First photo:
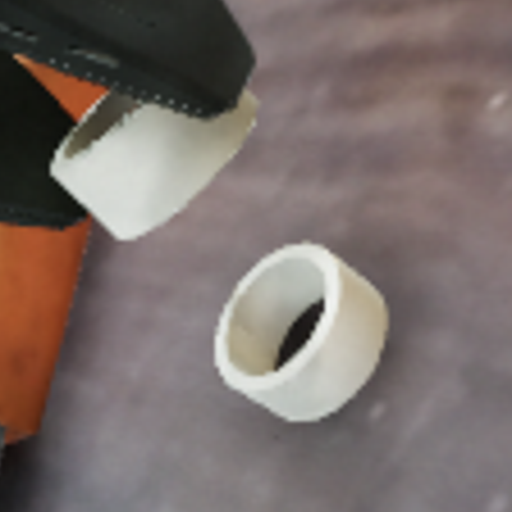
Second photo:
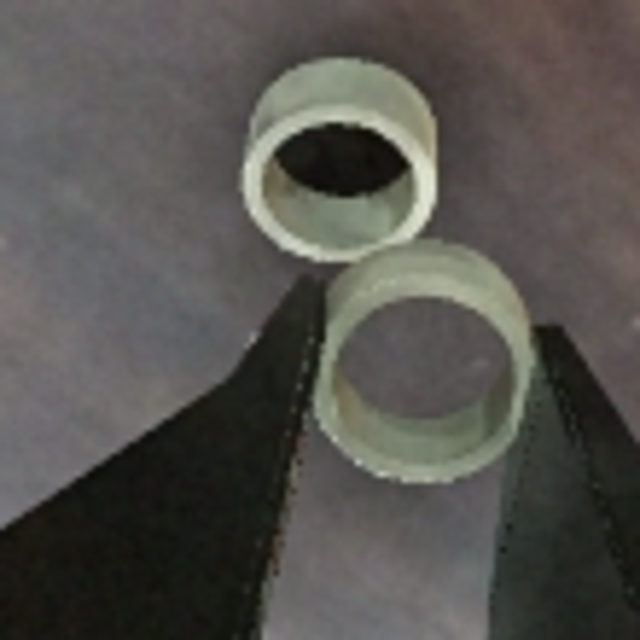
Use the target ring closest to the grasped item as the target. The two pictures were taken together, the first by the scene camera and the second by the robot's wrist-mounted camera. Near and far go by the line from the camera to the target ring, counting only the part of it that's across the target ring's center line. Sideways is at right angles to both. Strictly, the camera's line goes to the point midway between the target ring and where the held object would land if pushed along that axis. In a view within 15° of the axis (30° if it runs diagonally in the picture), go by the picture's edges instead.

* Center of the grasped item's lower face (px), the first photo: (186, 169)
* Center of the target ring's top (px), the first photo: (274, 315)
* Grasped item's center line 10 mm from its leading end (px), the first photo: (121, 100)
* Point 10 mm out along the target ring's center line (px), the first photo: (220, 279)
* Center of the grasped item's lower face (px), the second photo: (421, 340)
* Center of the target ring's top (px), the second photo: (339, 187)
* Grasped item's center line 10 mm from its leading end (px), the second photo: (424, 381)
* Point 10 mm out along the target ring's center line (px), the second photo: (334, 243)
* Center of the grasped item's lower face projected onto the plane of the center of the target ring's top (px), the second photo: (424, 190)
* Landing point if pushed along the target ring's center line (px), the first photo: (330, 276)
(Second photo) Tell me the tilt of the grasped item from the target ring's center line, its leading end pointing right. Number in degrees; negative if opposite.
-1
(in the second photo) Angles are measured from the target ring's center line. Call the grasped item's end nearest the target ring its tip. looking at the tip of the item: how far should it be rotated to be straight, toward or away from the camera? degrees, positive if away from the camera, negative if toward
-18°
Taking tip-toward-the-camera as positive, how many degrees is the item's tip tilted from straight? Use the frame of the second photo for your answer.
-18 degrees
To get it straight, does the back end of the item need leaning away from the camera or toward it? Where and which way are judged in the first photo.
Toward the camera
